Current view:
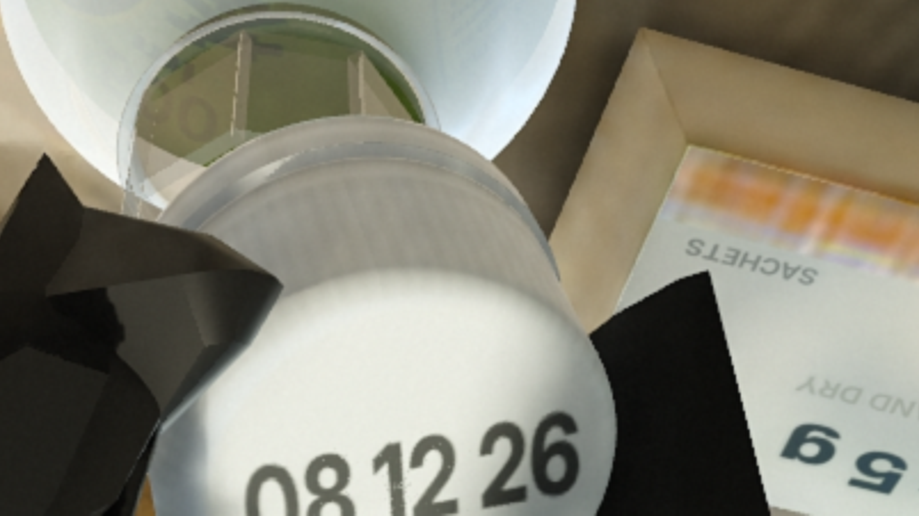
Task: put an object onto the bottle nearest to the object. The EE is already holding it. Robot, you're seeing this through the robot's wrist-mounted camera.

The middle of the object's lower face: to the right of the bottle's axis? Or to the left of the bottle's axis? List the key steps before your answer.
Leading end at (335, 303), bottle at (270, 273)
Gap along the axis ≈ 8.5 mm
Pushed straight on, it lands at (334, 240)
Its miss has a component of 63.0 px right
Scale that way ≈ 12.66 px/mm
Offset = 63.0 / 12.66 = 5.0 mm
=> Right
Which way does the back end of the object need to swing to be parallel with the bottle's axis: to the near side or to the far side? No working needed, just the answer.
Far side
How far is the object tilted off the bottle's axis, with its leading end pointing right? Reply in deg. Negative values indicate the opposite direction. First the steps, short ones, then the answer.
Leading end at (335, 303)
20 mm back along its center line: (394, 473)
If it were straight, that would be at (338, 488)
The difference has a component of 55.9 px right
At about 15.68 px/mm, that's 55.9 / 15.68 = 3.6 mm
Its back end leans asin(3.6 / 20) = 10° that way, so its leading end points left
=> -10
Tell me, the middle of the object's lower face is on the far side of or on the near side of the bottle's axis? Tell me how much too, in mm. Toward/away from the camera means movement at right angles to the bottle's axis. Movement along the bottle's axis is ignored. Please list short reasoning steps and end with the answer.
Leading end at (335, 303), bottle at (270, 273)
Gap along the axis ≈ 8.5 mm
Pushed straight on, it lands at (334, 240)
Its miss has a component of 33.2 px to the near side
Scale that way ≈ 10.57 px/mm
Offset = 33.2 / 10.57 = 3.1 mm
=> Near side, 3.1 mm
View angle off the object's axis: 34°
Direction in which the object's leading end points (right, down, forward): [-0.19, -0.39, 0.90]
